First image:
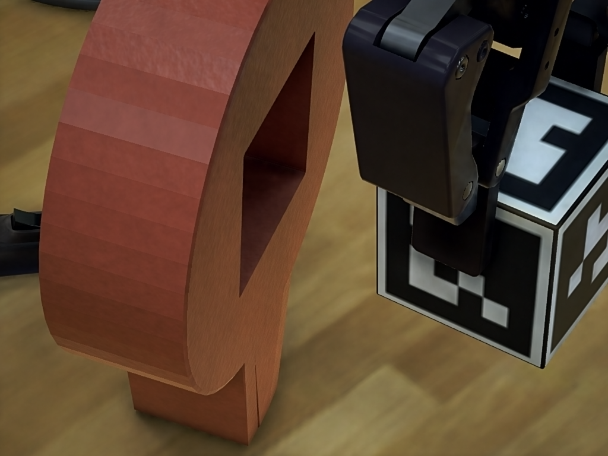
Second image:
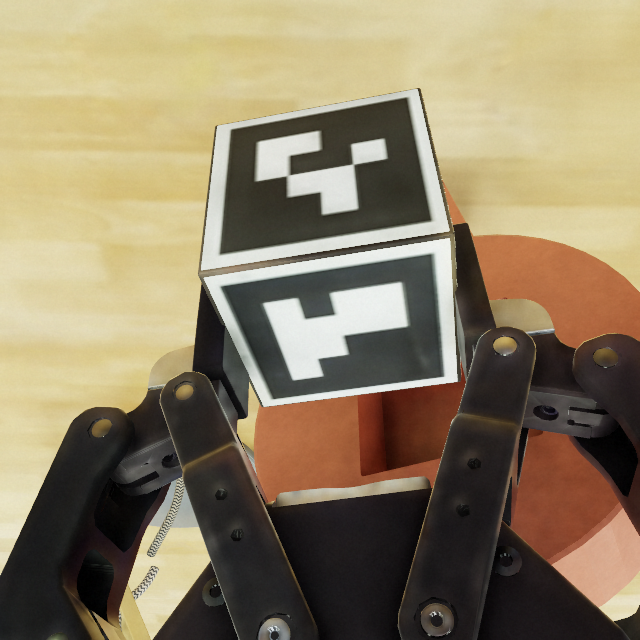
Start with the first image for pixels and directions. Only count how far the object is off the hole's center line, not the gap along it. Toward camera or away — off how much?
9 mm away from the camera.
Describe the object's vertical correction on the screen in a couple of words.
Move it down
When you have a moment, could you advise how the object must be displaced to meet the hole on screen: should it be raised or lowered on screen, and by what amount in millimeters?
Lowered, 10 mm
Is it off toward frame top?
Yes
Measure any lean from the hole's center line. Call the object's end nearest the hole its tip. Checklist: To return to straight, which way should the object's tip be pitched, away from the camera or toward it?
The tip should be pitched 13° toward the camera.
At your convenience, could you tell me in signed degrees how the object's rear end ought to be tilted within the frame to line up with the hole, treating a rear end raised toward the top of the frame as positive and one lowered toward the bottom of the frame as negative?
+7°
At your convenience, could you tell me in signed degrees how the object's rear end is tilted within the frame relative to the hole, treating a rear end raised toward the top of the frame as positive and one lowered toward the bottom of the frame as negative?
-7°
